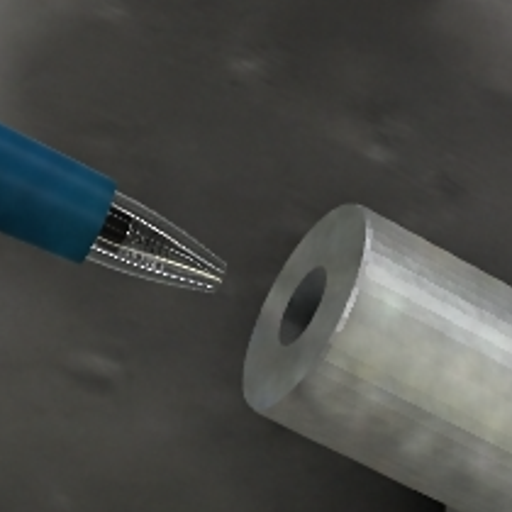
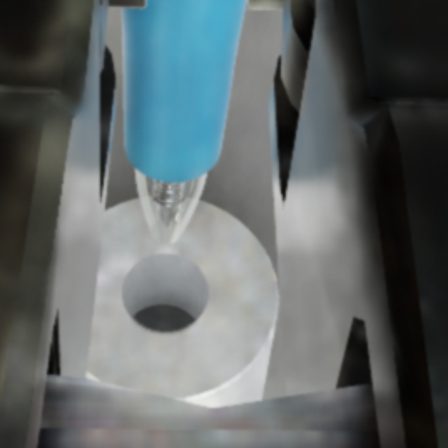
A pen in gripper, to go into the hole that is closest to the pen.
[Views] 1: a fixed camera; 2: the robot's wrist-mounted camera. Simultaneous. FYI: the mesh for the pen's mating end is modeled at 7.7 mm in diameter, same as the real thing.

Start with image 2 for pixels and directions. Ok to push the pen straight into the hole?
Not yet. Swing the pen's back end 7° closer to the camera, pivoting on its leading end. Move the pen 3 mm closer to the camera. Then guide it straight in.
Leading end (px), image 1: (220, 278)
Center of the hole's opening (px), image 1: (302, 305)
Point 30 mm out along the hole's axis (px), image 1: (59, 180)
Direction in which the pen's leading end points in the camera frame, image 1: [0.88, 0.38, 0.30]
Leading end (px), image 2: (166, 230)
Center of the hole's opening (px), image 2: (165, 292)
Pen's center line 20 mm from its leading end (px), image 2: (175, 108)
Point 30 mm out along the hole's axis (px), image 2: (174, 144)
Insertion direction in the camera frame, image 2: [-0.08, 0.65, 0.76]
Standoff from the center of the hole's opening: 9 mm
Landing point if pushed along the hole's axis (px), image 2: (164, 271)
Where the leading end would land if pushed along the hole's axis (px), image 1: (291, 314)
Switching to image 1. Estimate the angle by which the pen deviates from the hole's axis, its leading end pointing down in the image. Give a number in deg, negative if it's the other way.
-3
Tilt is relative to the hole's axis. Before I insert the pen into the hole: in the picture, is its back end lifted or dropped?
Dropped
